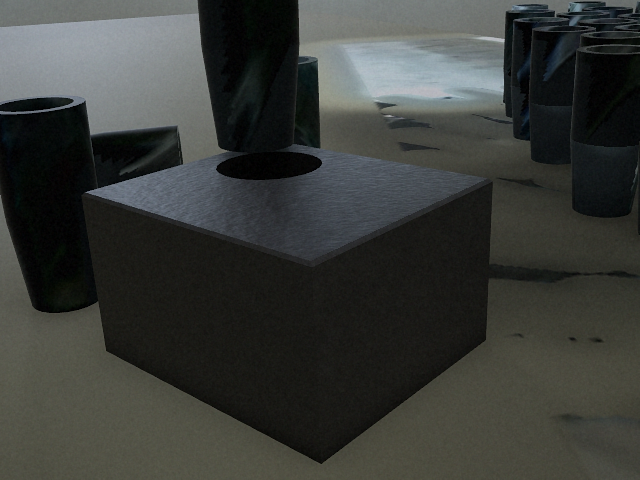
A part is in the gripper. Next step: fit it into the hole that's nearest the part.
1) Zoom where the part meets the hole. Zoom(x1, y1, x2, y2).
zoom(140, 0, 410, 270)
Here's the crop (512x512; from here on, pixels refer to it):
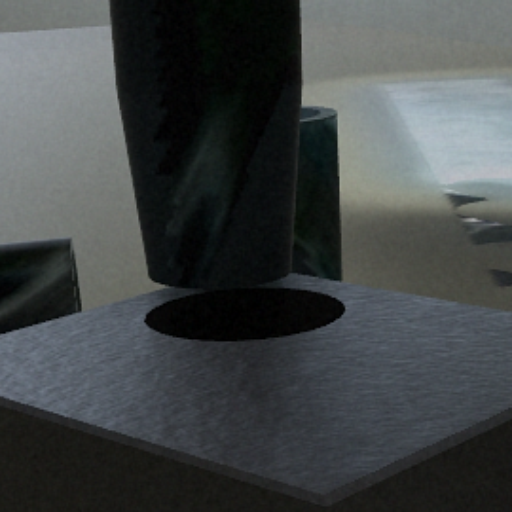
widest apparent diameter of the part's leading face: 145 px
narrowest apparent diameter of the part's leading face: 33 px
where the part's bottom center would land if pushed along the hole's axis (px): (221, 287)
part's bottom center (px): (220, 272)
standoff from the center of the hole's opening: 2 mm
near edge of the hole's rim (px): (247, 340)
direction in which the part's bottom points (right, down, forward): [0.02, 0.94, 0.35]

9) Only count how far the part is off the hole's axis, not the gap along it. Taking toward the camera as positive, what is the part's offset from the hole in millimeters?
-13 mm

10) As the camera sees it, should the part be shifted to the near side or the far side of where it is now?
the near side
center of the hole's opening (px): (245, 312)
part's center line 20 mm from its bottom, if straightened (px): (209, 117)
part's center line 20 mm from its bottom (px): (211, 117)

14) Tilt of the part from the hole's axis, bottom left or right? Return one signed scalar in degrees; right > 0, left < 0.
-1

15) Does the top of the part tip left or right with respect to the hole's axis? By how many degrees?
1° right
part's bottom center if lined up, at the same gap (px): (244, 296)
